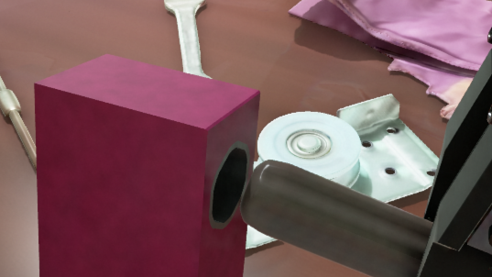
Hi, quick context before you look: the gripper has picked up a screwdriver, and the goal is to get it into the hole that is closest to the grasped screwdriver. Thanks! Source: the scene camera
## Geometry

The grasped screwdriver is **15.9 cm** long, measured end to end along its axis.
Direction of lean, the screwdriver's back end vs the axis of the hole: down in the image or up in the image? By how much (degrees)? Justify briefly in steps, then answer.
Leading end at [246, 186]
30 mm back along its center line: [351, 228]
If it were straight, that would be at [353, 218]
The difference has a component of 11.1 px down in the image
At about 3.9 px/mm, that's 11.1 / 3.9 = 2.8 mm
Its back end leans asin(2.8 / 30) = 5° that way, so its leading end points up in the image
Answer: 5° down
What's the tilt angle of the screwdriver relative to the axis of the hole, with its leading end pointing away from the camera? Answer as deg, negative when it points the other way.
-18
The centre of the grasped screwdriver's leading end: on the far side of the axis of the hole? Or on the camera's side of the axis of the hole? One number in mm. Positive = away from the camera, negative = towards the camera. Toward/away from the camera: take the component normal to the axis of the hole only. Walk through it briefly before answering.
Leading end at [246, 186], hole at [230, 185]
Gap along the axis ≈ 6.1 mm
Pushed straight in, it lands at [226, 180]
Its miss has a component of 4.8 px towards the camera
Scale that way ≈ 1.3 px/mm
Offset = 4.8 / 1.3 = 3.7 mm
Answer: -3.7
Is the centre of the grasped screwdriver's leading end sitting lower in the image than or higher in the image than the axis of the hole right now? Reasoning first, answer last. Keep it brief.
Leading end at [246, 186], hole at [230, 185]
Gap along the axis ≈ 6.1 mm
Pushed straight in, it lands at [226, 180]
Its miss has a component of 3.5 px up in the image
Scale that way ≈ 3.69 px/mm
Offset = 3.5 / 3.69 = 0.9 mm
Answer: Higher
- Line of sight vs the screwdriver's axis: 89°
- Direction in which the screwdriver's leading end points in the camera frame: [-0.93, -0.37, 0.05]
